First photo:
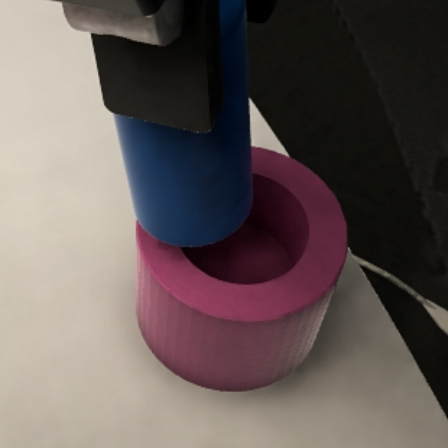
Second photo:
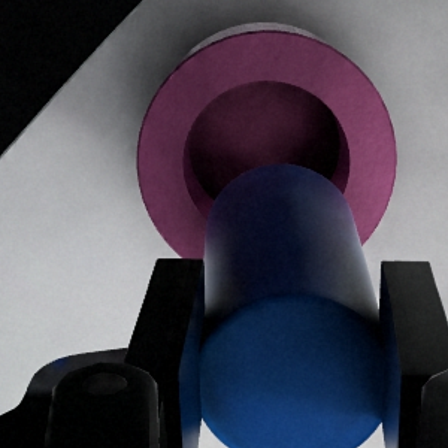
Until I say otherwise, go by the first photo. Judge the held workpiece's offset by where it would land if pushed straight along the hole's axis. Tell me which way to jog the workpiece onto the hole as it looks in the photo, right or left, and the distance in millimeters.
Right, 13 millimeters
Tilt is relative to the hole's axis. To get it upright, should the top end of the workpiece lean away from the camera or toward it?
toward
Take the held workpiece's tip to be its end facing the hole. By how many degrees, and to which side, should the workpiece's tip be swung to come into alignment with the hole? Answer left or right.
8 degrees, left
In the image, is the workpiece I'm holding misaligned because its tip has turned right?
Yes
